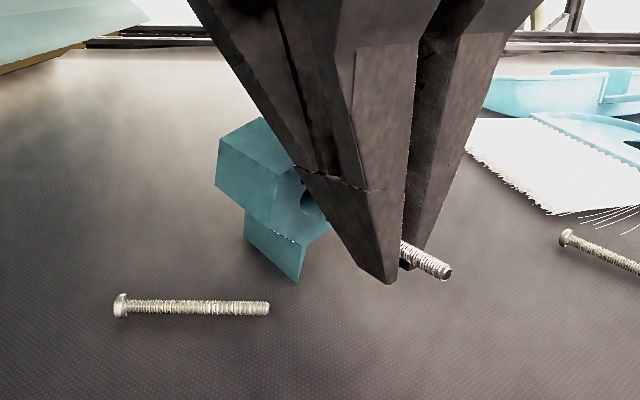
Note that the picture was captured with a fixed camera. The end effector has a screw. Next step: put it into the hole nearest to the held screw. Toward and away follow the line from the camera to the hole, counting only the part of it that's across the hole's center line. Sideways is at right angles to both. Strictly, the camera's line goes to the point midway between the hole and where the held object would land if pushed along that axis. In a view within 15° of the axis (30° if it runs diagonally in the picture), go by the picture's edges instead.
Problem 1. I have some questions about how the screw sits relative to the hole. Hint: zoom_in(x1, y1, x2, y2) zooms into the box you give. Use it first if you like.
zoom_in(260, 160, 360, 260)
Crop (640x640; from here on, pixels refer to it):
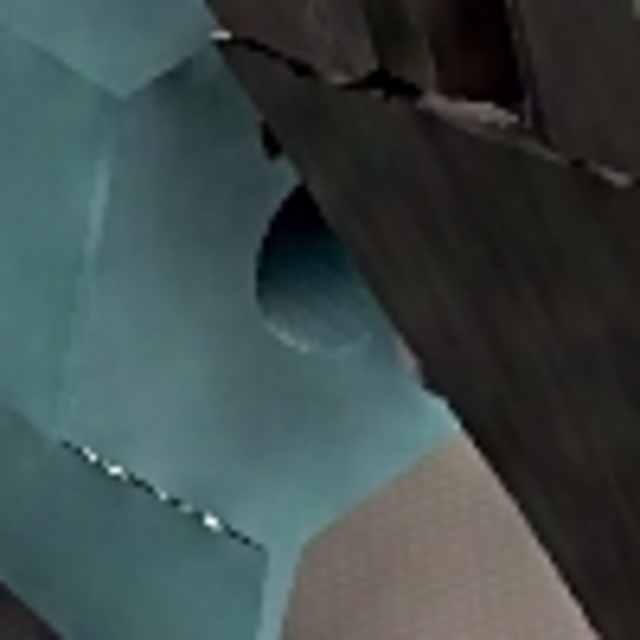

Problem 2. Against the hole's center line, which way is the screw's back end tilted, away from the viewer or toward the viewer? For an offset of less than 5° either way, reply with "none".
none

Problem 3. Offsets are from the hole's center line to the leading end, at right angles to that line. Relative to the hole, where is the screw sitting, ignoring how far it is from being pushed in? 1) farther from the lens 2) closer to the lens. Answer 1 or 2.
1

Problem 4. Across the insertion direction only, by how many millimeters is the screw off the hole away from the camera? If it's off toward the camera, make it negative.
+2.1 mm

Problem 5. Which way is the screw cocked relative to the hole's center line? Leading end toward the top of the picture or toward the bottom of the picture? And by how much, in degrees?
2° down

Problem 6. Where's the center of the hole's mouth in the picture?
[344, 251]

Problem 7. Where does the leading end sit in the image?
[439, 309]

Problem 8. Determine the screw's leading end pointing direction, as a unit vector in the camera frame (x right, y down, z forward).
[-0.60, -0.33, 0.73]

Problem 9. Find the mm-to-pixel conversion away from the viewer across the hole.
15.3

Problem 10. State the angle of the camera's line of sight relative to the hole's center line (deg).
45

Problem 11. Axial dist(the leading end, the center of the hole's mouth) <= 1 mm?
no

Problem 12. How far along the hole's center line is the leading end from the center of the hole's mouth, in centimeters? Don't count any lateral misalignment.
0.50 cm

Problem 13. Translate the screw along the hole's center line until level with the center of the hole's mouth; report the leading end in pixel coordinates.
[372, 267]
